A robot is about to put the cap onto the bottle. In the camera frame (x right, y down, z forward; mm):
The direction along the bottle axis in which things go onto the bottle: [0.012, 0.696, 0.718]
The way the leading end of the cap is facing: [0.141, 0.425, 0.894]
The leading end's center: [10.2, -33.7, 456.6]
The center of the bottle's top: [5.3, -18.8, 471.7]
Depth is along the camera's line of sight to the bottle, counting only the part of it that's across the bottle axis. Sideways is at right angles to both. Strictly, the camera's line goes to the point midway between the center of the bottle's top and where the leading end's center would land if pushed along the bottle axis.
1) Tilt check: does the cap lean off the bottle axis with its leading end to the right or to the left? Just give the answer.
right

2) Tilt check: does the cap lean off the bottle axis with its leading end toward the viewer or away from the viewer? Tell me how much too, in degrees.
away, 19 degrees

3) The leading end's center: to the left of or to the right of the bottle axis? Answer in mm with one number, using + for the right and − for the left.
5.2
